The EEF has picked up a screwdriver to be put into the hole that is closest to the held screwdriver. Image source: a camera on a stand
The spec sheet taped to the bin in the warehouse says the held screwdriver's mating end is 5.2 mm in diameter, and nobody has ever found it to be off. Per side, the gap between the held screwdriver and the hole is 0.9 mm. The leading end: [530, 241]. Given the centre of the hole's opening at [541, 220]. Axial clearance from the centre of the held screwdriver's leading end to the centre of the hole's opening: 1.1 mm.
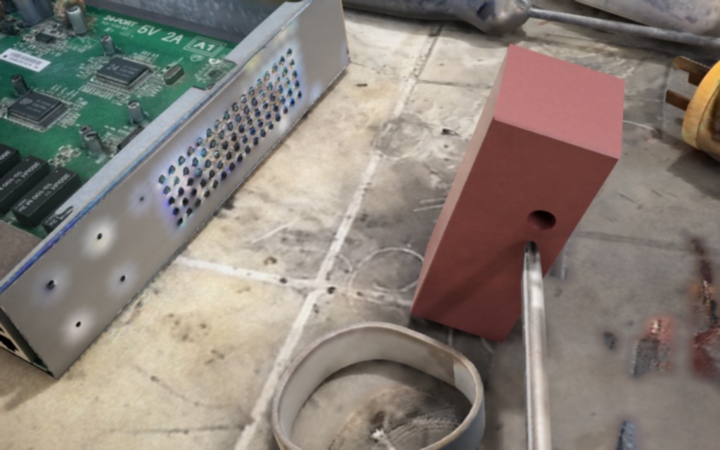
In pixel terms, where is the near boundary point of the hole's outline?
[542, 210]
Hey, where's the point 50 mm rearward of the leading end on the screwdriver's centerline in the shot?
[536, 422]
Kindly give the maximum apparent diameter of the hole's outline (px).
29 px
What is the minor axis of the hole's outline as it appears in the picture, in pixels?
19 px
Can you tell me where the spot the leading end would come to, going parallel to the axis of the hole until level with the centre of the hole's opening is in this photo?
[530, 238]
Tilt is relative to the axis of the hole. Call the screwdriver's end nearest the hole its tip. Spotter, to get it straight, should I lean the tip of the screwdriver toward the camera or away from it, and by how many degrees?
Away from the camera, 2.1°
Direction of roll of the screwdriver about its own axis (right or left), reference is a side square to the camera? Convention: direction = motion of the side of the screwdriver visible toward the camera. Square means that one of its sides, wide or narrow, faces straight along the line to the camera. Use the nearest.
right
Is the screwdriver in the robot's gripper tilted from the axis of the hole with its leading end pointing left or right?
left
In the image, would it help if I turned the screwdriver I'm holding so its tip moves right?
Yes
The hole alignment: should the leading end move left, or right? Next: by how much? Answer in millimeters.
right, 2.0 mm
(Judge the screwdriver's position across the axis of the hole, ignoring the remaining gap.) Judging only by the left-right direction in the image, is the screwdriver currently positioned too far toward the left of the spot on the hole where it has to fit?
Yes
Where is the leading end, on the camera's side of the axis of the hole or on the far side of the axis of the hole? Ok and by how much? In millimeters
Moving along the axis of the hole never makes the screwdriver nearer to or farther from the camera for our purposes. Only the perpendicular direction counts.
far side, 7.1 mm
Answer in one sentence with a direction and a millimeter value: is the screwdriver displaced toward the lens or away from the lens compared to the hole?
It is displaced 7.1 mm away from the lens.
